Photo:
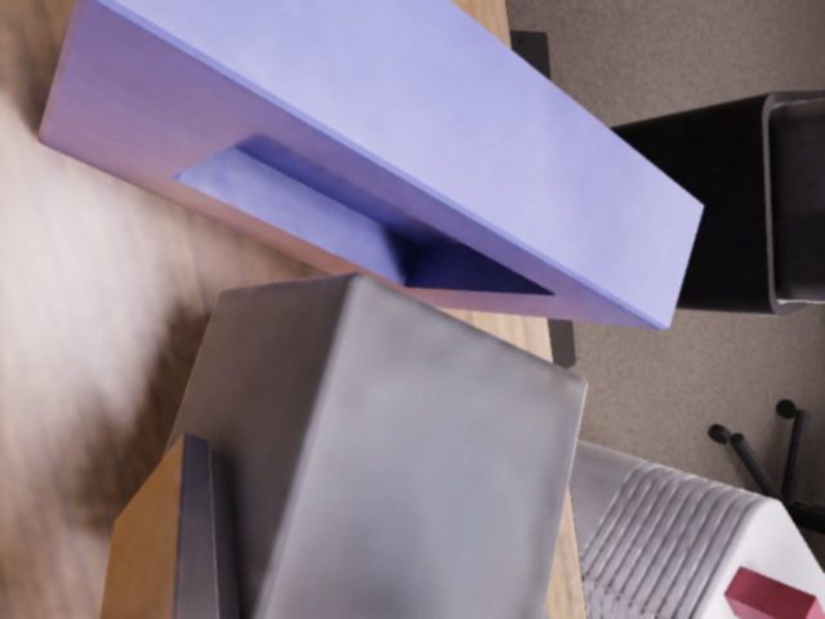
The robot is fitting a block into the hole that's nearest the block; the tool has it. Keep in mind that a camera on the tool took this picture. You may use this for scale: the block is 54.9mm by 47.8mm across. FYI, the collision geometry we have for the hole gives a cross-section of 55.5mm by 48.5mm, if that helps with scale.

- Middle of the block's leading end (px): x=401, y=331
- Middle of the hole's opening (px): x=354, y=233
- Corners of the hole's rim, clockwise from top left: x=170, y=177, x=259, y=131, x=559, y=295, x=405, y=287
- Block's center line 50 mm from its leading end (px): x=327, y=609
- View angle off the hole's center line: 77°
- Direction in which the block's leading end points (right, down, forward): [0.25, -0.94, 0.23]
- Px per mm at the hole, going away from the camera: 1.3
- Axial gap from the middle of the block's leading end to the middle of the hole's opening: 12.7 mm
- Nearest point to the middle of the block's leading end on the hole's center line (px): x=330, y=300
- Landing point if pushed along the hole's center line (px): x=422, y=269
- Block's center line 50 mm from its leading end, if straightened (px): x=309, y=596
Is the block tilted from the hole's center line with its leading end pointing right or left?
Left
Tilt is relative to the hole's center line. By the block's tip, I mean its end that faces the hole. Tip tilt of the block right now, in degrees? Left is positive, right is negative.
+4°
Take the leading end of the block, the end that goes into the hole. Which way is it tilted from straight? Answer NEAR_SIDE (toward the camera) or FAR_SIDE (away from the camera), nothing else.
FAR_SIDE
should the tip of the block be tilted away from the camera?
no
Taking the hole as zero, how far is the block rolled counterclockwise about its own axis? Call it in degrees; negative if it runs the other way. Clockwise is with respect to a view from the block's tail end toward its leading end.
-4
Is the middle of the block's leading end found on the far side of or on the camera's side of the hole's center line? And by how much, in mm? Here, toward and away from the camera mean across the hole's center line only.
Far side, 9.1 mm
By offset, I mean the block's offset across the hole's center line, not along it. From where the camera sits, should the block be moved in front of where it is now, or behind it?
in front
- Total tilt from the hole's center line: 7°
